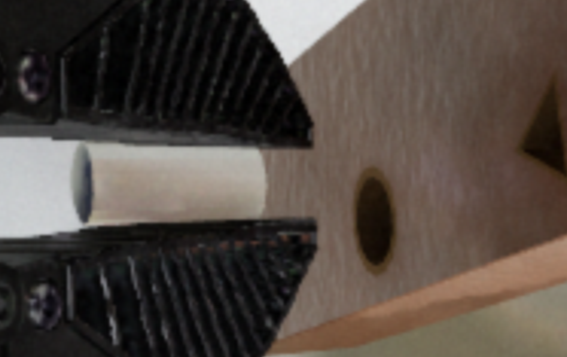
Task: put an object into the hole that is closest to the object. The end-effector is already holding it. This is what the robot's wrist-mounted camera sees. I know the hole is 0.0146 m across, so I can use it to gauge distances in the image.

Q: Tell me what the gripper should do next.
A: Shift the object 6.6 mm down in the image and 1.8 mm toward the camera. Then push it straight in.

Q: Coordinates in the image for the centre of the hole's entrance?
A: (373, 221)

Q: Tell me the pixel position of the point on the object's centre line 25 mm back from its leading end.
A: (80, 183)

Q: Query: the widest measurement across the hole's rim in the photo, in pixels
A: 89 px

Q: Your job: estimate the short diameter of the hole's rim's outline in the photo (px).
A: 35 px

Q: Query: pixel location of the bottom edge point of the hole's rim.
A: (375, 265)

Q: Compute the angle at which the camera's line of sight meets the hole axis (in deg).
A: 67°

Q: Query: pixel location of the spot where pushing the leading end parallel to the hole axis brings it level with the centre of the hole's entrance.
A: (367, 181)
